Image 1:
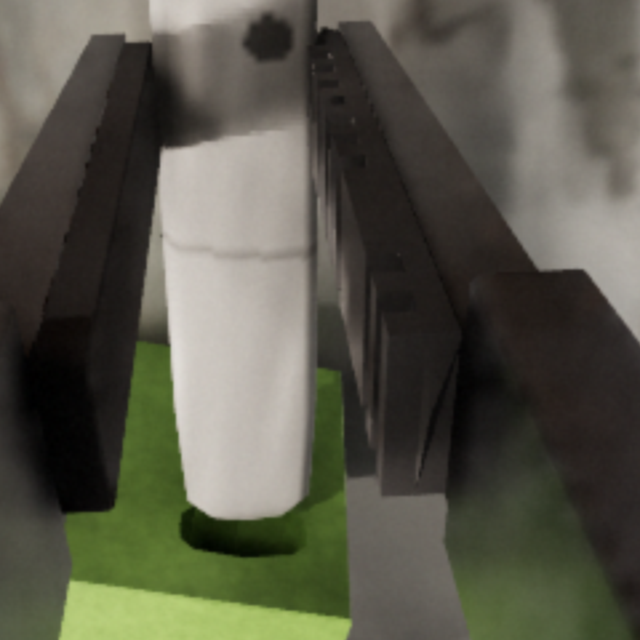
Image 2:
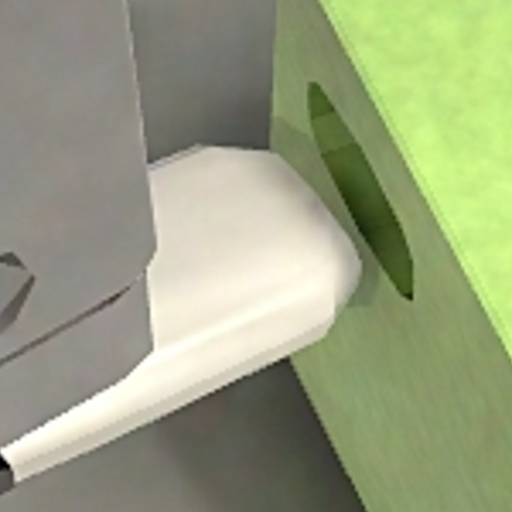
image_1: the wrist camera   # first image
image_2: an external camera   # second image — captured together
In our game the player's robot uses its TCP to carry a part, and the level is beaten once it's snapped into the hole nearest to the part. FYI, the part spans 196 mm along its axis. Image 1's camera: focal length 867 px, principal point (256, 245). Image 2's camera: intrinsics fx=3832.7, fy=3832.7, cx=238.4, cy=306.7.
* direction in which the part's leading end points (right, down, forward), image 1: [0.00, 0.78, 0.63]
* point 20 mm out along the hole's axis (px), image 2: (128, 269)
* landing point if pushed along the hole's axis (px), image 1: (245, 519)
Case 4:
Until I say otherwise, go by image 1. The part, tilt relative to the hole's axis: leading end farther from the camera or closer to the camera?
farther
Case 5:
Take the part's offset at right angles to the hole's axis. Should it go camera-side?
Yes.
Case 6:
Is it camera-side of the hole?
No.
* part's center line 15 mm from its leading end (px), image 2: (164, 281)
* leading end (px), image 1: (248, 507)
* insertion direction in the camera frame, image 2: [0.92, -0.32, 0.22]
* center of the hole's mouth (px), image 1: (243, 529)
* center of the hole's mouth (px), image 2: (360, 189)
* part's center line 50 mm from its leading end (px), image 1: (244, 276)
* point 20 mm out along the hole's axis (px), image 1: (261, 443)
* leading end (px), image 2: (323, 212)
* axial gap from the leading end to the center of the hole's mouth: 3.0 mm
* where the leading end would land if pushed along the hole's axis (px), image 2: (357, 201)
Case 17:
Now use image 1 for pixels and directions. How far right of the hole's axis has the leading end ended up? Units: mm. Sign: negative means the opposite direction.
0.1
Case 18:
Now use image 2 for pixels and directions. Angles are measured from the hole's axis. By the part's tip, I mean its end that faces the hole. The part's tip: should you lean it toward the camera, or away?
toward
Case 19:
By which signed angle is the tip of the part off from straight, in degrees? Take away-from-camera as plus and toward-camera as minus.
+9.3°
